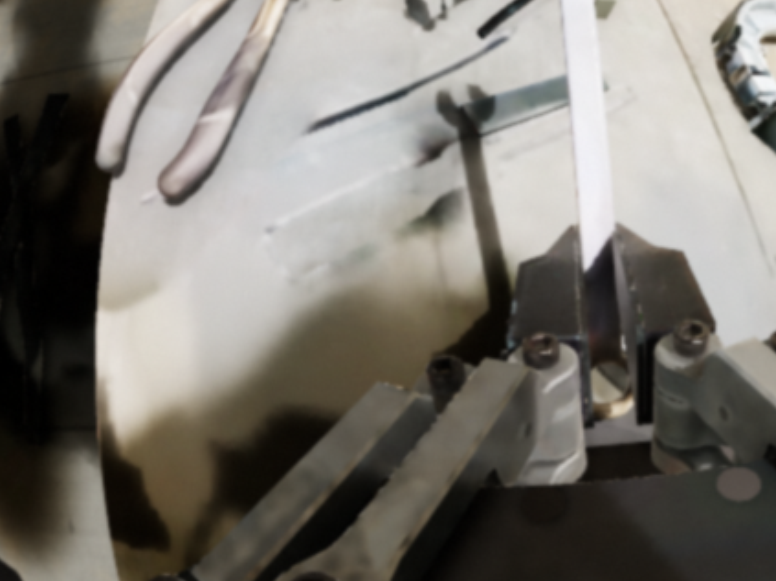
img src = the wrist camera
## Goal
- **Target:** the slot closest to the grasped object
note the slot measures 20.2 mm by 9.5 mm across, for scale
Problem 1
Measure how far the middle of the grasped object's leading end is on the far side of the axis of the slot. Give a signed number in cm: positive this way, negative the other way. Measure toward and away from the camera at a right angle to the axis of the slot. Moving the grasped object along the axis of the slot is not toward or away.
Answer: -0.2
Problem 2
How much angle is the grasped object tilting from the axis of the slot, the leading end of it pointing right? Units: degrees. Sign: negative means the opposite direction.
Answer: -1
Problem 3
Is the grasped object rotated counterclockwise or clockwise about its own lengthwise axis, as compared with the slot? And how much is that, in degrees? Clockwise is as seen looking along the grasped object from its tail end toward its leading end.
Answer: Counterclockwise, 3 deg
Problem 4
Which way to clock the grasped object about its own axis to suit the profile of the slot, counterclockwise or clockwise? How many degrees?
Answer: Clockwise, 3 deg
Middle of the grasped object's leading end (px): (606, 415)
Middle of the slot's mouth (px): (606, 414)
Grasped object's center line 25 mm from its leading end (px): (601, 317)
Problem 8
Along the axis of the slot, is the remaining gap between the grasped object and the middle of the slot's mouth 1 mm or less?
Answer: Yes
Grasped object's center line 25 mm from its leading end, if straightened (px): (599, 317)
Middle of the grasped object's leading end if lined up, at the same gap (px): (606, 413)
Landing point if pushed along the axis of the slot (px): (606, 416)
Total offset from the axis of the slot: 0.2 cm
